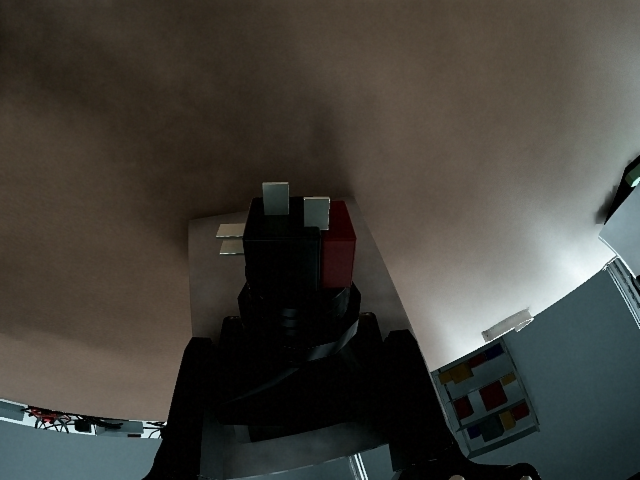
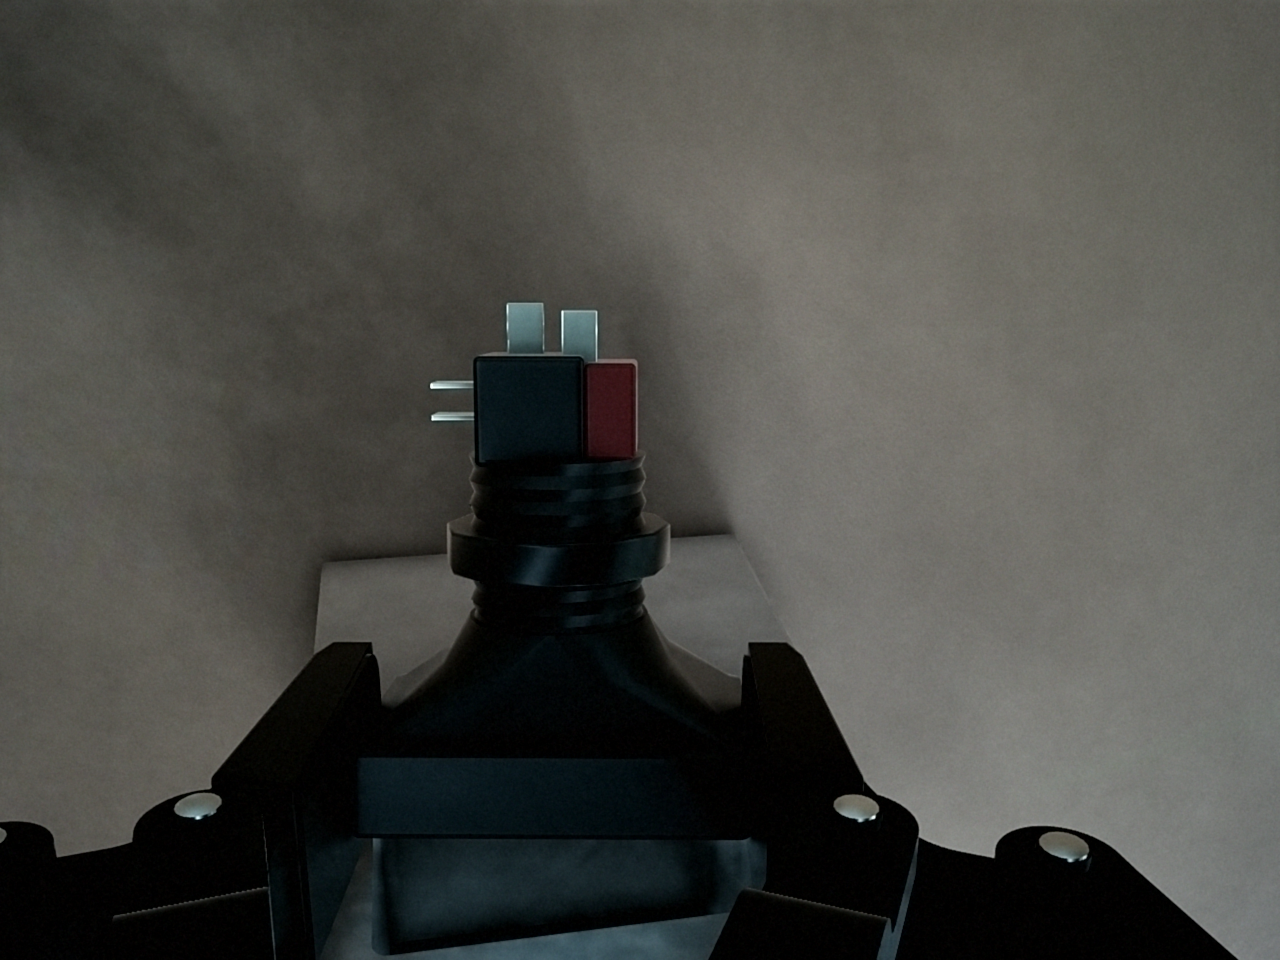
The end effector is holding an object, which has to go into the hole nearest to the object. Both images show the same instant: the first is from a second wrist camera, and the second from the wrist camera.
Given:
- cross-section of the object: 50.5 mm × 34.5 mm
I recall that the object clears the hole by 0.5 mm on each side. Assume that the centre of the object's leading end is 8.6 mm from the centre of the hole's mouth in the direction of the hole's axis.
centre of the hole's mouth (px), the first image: (301, 380)
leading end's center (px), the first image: (301, 376)
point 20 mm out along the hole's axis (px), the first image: (303, 367)
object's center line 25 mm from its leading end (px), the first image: (300, 327)
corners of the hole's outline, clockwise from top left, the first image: (220, 347), (357, 319), (387, 409), (237, 444)
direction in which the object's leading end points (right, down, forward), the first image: [-0.03, 0.83, 0.56]
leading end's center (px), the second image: (560, 786)
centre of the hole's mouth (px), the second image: (562, 833)
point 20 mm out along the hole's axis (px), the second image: (561, 716)
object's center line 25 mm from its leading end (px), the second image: (559, 606)
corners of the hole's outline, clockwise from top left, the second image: (374, 769), (712, 736), (776, 906), (371, 957)
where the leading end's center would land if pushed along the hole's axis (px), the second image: (561, 835)
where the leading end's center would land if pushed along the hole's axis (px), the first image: (301, 382)

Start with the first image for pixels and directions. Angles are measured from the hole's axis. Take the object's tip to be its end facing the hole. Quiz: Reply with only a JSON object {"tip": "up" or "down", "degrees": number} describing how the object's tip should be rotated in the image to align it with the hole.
{"tip": "up", "degrees": 18.0}

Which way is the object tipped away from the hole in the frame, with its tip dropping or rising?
dropping

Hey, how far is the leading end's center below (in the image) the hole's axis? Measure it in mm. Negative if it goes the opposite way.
0

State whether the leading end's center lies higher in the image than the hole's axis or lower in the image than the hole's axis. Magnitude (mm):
0 mm

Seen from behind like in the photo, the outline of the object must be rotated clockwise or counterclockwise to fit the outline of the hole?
counterclockwise

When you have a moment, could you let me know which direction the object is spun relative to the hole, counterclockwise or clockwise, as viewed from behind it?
Clockwise

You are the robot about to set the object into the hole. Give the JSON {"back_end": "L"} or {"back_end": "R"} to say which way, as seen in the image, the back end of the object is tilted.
{"back_end": "L"}

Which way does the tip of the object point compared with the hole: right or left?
Right
